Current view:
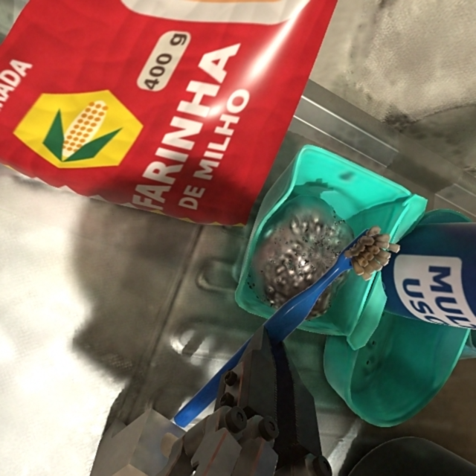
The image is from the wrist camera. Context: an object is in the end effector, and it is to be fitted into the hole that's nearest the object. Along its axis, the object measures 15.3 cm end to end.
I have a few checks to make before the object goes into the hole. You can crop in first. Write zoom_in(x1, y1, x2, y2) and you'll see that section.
zoom_in(110, 356, 230, 476)
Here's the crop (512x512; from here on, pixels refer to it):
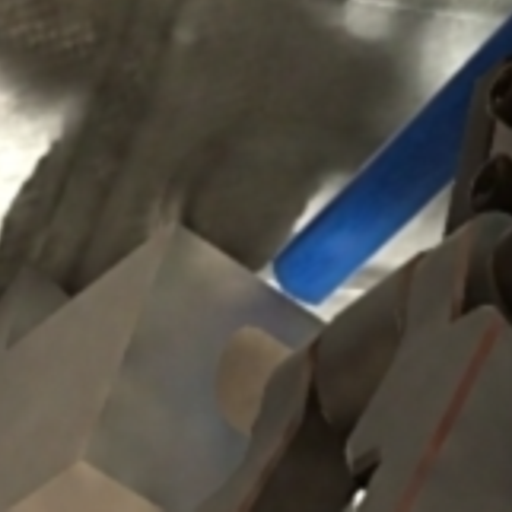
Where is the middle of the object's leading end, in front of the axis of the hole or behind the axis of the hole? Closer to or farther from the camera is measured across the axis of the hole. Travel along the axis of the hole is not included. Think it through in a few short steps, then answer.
Leading end at (292, 285), hole at (269, 390)
Gap along the axis ≈ 0.6 mm
Pushed straight in, it lands at (289, 287)
Its miss has a component of 60.6 px away from the viewer
Scale that way ≈ 6.62 px/mm
Offset = 60.6 / 6.62 = 9.2 mm
=> Behind
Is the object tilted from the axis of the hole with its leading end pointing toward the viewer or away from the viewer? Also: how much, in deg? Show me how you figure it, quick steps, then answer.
If it were straight, the object would be seen about 41° from end-on
It's seen about 50° from end-on
Its rear end leans 50 - 41 = 9° away from the viewer, so its leading end points toward the viewer
=> Toward, 9°
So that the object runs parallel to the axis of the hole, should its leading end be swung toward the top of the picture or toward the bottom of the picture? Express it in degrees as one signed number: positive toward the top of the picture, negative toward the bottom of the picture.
7
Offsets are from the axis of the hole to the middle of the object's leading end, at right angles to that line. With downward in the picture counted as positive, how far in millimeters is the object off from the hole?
-8.8 mm
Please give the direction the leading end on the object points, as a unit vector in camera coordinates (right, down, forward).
[-0.67, 0.72, 0.18]
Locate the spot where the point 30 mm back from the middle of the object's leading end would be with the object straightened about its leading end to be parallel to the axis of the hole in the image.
(435, 184)
